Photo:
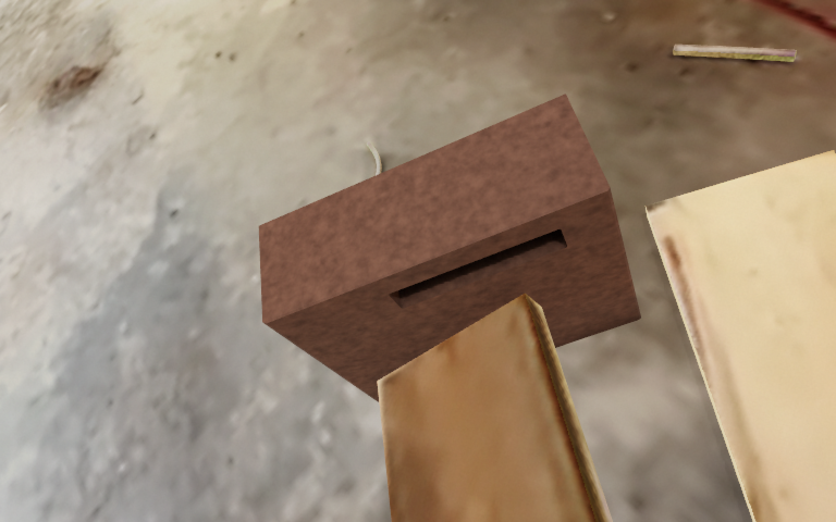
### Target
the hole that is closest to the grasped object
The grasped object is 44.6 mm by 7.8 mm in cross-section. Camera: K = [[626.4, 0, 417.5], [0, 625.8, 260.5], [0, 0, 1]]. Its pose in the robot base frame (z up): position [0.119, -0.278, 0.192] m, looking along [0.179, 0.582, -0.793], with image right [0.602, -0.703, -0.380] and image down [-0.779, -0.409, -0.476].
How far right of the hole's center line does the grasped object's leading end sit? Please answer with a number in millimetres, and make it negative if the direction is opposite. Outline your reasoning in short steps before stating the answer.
Leading end at (455, 344), hole at (477, 270)
Gap along the axis ≈ 17.5 mm
Pushed straight in, it lands at (440, 283)
Its miss has a component of 38.2 px left
Scale that way ≈ 3.96 px/mm
Offset = 38.2 / 3.96 = 9.6 mm
Final answer: -9.6

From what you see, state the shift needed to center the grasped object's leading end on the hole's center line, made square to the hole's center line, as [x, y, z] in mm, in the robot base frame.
[7.7, -6.1, -0.4]

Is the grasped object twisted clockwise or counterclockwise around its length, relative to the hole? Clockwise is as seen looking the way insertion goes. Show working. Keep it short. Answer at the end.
Across its leading end, its midline runs from (386, 386) to (532, 296)
Matched to the hole, that would run from (372, 375) to (543, 311)
So it's rolled about 16° counterclockwise
Final answer: Counterclockwise

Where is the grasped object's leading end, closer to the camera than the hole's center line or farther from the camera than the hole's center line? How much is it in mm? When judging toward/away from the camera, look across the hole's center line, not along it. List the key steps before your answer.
Leading end at (455, 344), hole at (477, 270)
Gap along the axis ≈ 17.5 mm
Pushed straight in, it lands at (440, 283)
Its miss has a component of 3.4 px farther from the camera
Scale that way ≈ 2.1 px/mm
Offset = 3.4 / 2.1 = 1.6 mm
Final answer: Farther, 1.6 mm

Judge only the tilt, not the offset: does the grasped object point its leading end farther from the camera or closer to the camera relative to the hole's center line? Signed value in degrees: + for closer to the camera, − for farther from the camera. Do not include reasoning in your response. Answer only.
-11

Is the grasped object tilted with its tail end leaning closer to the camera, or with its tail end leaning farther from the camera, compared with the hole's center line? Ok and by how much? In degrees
Closer, 11°

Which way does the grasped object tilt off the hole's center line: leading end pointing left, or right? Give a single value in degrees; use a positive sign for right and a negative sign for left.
1

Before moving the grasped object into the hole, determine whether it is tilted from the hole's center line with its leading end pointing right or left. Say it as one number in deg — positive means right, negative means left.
1

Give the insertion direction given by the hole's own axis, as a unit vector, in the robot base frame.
[0.62, 0.78, 0.00]

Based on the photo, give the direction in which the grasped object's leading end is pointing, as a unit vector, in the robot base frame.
[0.59, 0.78, -0.19]
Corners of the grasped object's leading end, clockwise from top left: (375, 380), (522, 288), (541, 304), (396, 392)
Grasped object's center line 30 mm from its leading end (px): (478, 459)
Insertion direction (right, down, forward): [-0.18, -0.80, 0.57]
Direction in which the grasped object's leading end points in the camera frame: [-0.12, -0.69, 0.71]
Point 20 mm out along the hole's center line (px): (496, 340)
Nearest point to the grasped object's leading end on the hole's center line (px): (494, 331)
